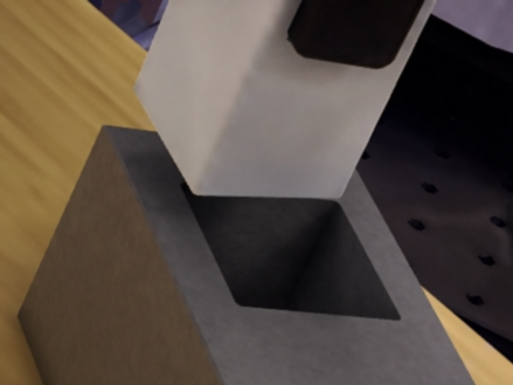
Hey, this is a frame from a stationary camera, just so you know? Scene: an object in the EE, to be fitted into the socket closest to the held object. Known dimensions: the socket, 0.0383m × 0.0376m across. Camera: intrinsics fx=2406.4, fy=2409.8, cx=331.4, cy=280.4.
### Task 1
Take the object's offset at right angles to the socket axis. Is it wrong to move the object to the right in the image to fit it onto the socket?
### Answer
No
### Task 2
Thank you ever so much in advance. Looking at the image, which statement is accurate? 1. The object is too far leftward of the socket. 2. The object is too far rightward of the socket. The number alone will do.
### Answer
1
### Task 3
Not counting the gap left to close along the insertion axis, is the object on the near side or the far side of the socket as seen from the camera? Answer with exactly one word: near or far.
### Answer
far
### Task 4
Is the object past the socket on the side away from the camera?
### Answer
Yes
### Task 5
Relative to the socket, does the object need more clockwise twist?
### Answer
Yes.
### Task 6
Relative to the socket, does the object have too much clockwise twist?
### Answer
No.
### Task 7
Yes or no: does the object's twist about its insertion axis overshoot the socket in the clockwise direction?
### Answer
No
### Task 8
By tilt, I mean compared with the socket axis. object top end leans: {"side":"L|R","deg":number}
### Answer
{"side":"L","deg":1.7}
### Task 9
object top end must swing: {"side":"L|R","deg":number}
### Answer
{"side":"R","deg":1.7}
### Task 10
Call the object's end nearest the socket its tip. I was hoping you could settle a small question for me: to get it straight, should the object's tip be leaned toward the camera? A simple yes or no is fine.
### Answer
Yes
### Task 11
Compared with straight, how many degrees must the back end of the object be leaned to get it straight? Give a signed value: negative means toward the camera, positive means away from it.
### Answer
+1.5°
